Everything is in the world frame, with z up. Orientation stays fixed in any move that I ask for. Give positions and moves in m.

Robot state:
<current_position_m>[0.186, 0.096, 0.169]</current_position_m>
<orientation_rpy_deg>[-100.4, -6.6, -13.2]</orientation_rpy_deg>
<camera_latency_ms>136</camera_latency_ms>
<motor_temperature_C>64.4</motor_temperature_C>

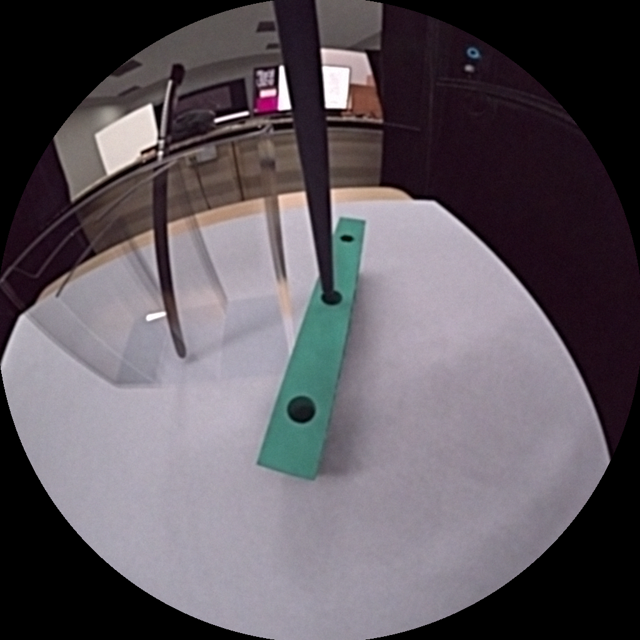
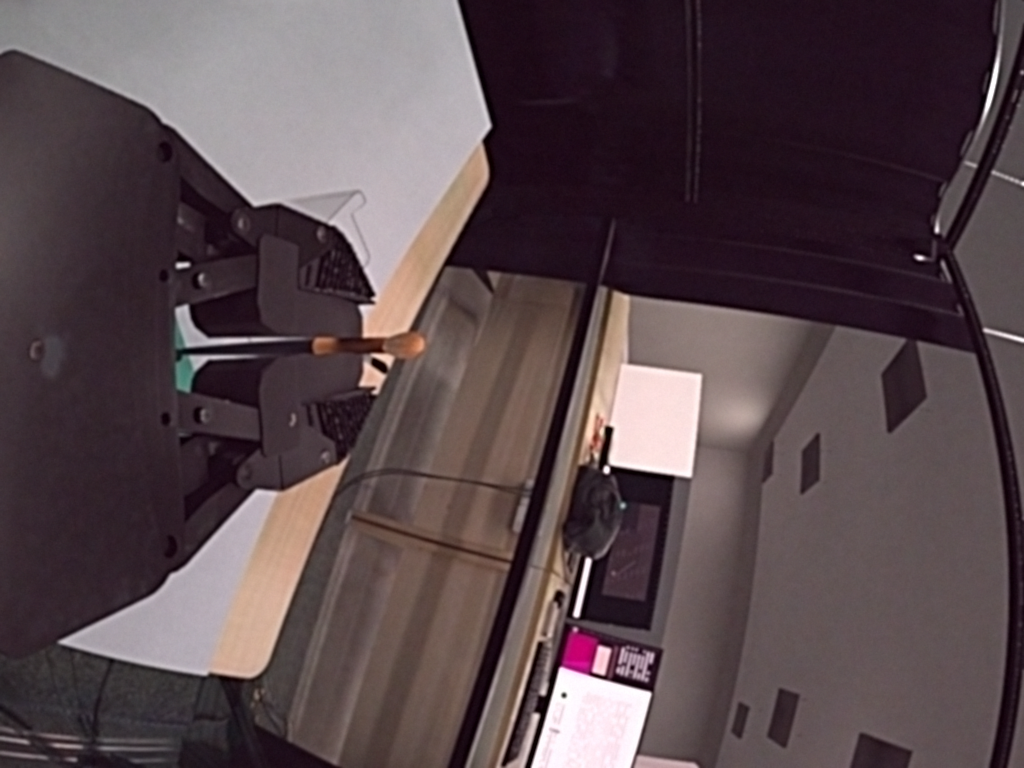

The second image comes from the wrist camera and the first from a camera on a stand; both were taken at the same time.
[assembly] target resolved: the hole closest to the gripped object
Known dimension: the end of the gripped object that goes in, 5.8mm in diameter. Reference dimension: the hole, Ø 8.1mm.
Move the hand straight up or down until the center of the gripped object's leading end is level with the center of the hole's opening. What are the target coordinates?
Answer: [0.186, 0.096, 0.164]
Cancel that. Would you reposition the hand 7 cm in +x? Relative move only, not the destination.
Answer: [0.070, 0.000, 0.000]
